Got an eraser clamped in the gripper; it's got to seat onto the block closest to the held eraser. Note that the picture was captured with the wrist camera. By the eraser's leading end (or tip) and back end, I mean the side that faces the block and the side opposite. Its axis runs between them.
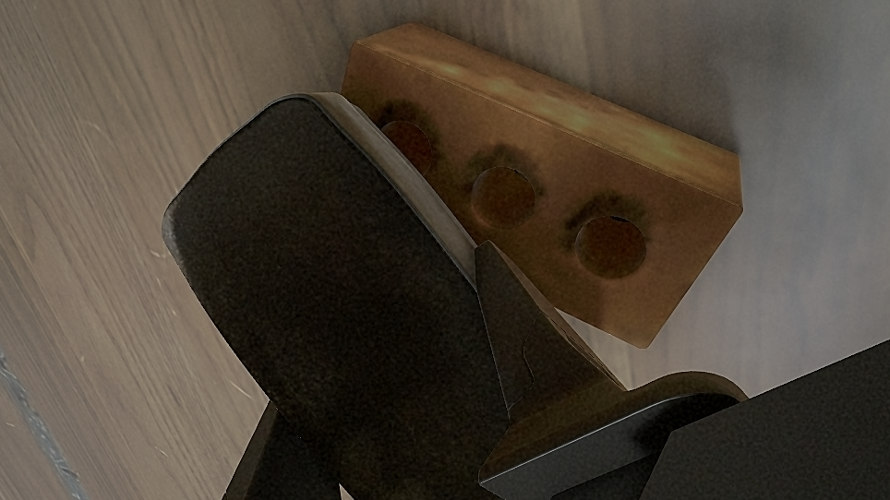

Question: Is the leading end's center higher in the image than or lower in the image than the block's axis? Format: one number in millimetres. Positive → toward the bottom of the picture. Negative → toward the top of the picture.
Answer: 26.2

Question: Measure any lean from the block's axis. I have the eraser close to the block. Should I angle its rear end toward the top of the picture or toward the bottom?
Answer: Bottom

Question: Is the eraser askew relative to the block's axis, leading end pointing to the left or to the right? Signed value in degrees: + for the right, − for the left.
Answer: -5

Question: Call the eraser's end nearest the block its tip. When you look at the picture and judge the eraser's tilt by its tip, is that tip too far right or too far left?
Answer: The tip is too far left.

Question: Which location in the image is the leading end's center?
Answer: (407, 316)

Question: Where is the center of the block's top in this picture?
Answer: (501, 199)

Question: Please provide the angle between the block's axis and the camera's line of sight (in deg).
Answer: 25 deg

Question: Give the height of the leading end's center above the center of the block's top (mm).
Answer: 23.0 mm

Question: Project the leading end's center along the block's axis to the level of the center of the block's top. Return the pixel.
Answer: (437, 277)

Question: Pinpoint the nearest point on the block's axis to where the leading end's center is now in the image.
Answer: (474, 234)

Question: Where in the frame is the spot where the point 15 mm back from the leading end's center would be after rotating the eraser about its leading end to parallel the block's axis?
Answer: (383, 346)
